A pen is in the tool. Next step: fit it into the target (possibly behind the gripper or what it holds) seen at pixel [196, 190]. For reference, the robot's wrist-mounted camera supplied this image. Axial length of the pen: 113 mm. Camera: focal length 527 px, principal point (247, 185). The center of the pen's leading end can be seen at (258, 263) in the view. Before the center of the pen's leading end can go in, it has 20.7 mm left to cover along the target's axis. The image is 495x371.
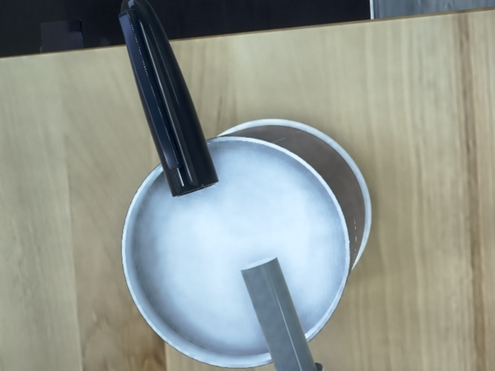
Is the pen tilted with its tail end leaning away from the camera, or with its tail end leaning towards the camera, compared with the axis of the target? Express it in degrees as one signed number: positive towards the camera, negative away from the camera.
+1

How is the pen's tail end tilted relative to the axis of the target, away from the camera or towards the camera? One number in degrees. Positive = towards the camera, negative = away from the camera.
+1

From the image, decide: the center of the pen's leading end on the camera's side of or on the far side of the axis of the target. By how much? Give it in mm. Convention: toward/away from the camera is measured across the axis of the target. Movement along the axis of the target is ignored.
Can't tell exactly from this view: probably between 22 mm to the camera's side and 0 mm. I'd look again from closer, or from another side.
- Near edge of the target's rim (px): (195, 189)
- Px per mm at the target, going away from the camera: 0.2
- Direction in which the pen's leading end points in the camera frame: [-0.33, -0.94, 0.03]
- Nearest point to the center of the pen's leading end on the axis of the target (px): (222, 268)
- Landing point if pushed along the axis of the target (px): (229, 176)
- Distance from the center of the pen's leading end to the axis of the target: 15 mm
